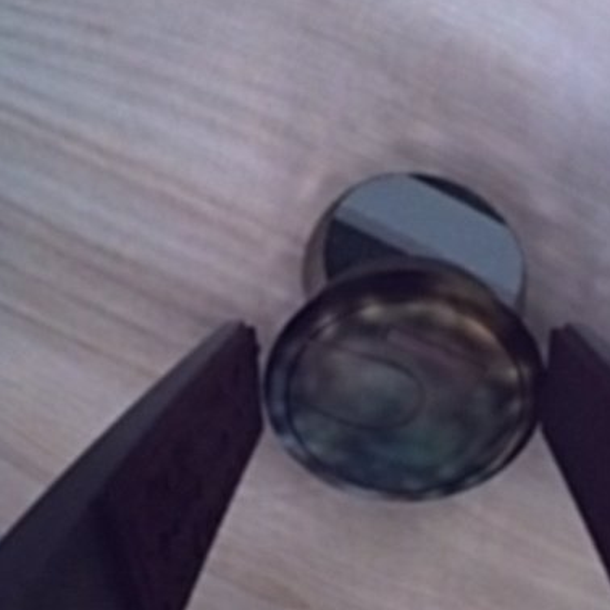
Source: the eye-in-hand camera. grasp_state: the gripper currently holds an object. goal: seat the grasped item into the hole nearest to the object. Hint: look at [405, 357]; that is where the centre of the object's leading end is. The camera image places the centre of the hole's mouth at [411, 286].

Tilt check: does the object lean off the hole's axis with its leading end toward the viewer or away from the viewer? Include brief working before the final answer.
Leading end at [405, 357]
10 mm back along its center line: [406, 387]
If it were straight, that would be at [397, 382]
The difference has a component of 2.6 px away from the viewer
At about 4.95 px/mm, that's 2.6 / 4.95 = 0.5 mm
Its rear end leans asin(0.5 / 10) = 3° that way, so its leading end points toward the viewer
So: toward

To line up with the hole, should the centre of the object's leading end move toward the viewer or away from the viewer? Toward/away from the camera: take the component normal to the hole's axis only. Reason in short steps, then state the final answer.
Leading end at [405, 357], hole at [411, 286]
Gap along the axis ≈ 9.3 mm
Pushed straight in, it lands at [412, 338]
Its miss has a component of 47.8 px away from the viewer
Scale that way ≈ 4.59 px/mm
Offset = 47.8 / 4.59 = 10.4 mm
So: toward

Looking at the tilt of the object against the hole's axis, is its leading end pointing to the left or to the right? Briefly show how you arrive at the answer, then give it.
Leading end at [405, 357]
10 mm back along its center line: [406, 387]
If it were straight, that would be at [397, 382]
The difference has a component of 10.6 px to the right
At about 5.7 px/mm, that's 10.6 / 5.7 = 1.9 mm
Its rear end leans asin(1.9 / 10) = 11° that way, so its leading end points to the left
So: left

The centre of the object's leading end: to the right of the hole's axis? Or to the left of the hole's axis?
right

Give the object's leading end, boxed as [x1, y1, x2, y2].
[294, 253, 516, 442]

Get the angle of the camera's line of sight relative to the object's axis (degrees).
32

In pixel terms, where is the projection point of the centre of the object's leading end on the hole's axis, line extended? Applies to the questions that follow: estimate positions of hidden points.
[404, 302]
